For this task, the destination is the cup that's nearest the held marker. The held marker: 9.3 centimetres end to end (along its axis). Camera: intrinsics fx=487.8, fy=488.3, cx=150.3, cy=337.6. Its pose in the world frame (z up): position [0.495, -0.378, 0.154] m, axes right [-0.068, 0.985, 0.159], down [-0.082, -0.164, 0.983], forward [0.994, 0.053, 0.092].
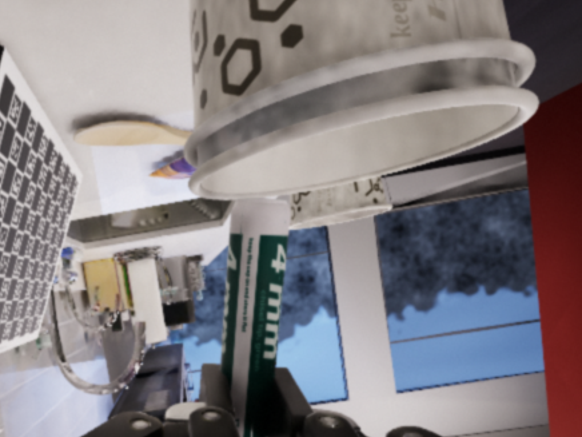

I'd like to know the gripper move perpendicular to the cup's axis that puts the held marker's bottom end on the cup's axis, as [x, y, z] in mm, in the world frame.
[-6.2, 23.1, 0.0]

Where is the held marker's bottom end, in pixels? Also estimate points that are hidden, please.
x=261, y=199

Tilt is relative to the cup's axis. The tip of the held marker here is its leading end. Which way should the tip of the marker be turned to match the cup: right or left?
Left

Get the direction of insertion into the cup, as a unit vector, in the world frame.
[0.00, 0.00, -1.00]

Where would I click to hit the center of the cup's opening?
x=341, y=162

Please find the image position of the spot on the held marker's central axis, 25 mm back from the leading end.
x=254, y=282

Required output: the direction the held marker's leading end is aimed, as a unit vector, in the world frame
[-0.15, 0.18, -0.97]

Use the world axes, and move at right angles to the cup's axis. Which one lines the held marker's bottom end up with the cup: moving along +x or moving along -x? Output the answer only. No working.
-x

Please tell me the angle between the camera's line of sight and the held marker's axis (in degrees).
87

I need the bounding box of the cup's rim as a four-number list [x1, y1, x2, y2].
[198, 102, 521, 198]

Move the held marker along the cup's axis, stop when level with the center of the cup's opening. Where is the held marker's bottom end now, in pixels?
x=258, y=179

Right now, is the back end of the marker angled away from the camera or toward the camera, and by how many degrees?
Away from the camera, 4 degrees

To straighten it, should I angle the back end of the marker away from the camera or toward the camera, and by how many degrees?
Toward the camera, 4 degrees

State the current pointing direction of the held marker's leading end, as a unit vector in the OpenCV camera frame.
[0.03, -0.97, -0.22]

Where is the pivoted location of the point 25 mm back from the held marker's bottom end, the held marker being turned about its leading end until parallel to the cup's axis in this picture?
x=272, y=281

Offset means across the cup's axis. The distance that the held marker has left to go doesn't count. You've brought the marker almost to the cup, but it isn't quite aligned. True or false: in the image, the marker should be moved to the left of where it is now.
False

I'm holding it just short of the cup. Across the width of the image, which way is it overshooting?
To the left.
